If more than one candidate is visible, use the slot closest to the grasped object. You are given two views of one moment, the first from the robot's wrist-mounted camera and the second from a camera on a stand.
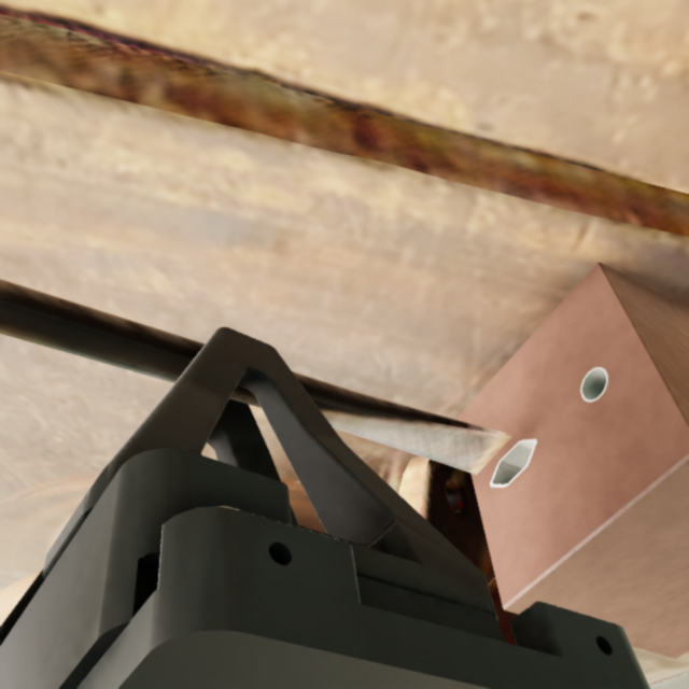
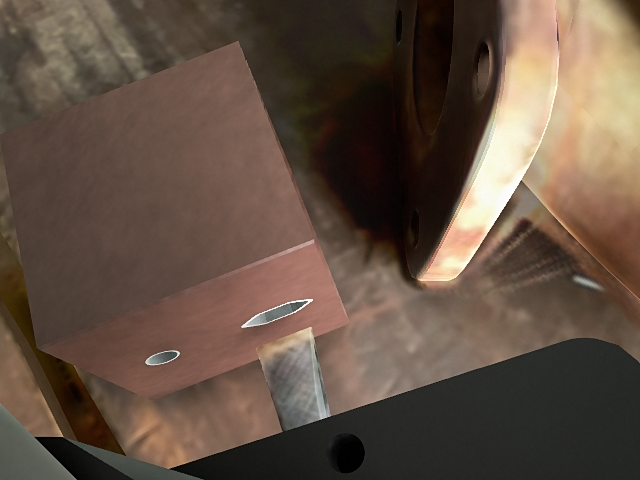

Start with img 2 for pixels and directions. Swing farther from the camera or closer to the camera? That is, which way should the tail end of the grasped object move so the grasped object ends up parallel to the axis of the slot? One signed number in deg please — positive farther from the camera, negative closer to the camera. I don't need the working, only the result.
7
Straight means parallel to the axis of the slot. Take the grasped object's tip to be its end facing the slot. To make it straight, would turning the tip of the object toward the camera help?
Yes
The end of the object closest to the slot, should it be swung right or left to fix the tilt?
It should be swung left.
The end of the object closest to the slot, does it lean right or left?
It leans right.
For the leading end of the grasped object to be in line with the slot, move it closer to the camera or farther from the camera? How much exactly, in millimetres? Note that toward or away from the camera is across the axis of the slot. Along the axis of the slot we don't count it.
0.1 mm closer
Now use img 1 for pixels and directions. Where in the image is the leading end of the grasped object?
(493, 454)
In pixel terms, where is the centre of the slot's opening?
(512, 463)
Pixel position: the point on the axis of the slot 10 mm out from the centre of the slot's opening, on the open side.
(484, 453)
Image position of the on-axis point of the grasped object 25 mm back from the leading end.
(423, 433)
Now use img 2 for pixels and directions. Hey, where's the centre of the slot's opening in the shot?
(277, 313)
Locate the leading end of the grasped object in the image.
(283, 337)
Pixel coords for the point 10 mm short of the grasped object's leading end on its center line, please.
(292, 371)
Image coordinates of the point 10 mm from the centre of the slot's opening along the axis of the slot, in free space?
(288, 346)
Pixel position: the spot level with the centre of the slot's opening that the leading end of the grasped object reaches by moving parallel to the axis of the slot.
(275, 313)
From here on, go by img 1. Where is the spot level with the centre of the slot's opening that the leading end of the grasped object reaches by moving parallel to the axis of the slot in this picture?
(513, 462)
